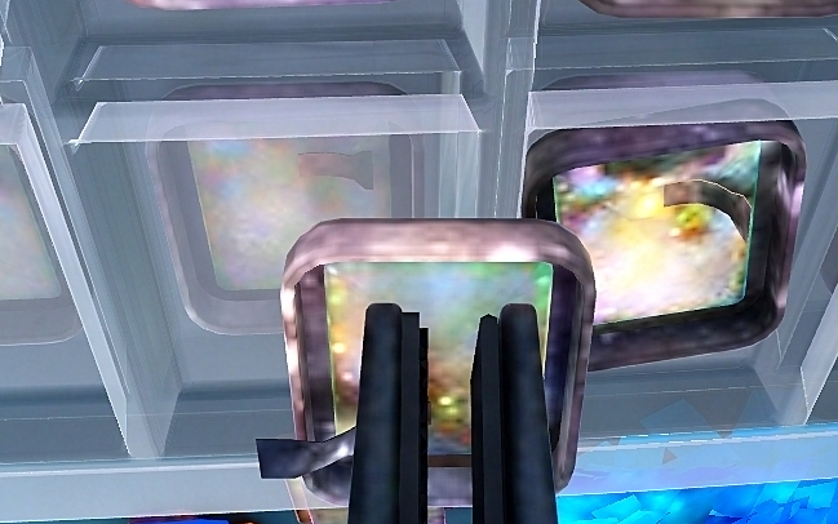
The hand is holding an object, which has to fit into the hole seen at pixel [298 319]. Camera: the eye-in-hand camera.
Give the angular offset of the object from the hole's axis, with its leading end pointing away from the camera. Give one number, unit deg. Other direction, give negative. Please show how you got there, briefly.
If it were straight, the object would be seen about 50° from end-on
It's seen about 40° from end-on
Its rear end leans 50 - 40 = 10° nearer to the camera, so its leading end points further from the camera
Answer: 10
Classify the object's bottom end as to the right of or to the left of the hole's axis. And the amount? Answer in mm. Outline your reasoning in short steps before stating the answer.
Leading end at (438, 349), hole at (298, 319)
Gap along the axis ≈ 6.4 mm
Pushed straight in, it lands at (435, 315)
Its miss has a component of 136.3 px to the right
Scale that way ≈ 6.99 px/mm
Offset = 136.3 / 6.99 = 19.5 mm
Answer: right, 19.5 mm
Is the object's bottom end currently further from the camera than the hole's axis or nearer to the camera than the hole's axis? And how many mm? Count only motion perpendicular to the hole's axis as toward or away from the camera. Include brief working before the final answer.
Leading end at (438, 349), hole at (298, 319)
Gap along the axis ≈ 6.4 mm
Pushed straight in, it lands at (435, 315)
Its miss has a component of 0.3 px further from the camera
Scale that way ≈ 4.67 px/mm
Offset = 0.3 / 4.67 = 0.1 mm
Answer: further, 0.1 mm
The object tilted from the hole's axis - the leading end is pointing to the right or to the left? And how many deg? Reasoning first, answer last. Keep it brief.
Leading end at (438, 349)
10 mm back along its center line: (439, 398)
If it were straight, that would be at (443, 406)
The difference has a component of 4.6 px to the left
At about 7.5 px/mm, that's 4.6 / 7.5 = 0.6 mm
Its rear end leans asin(0.6 / 10) = 3° that way, so its leading end points to the right
Answer: right, 3°
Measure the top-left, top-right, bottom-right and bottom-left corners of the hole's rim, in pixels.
(62, 141), (484, 132), (464, 443), (160, 458)
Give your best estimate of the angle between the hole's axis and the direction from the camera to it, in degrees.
48°
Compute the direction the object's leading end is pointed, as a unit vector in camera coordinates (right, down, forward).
[-0.04, -0.60, 0.80]
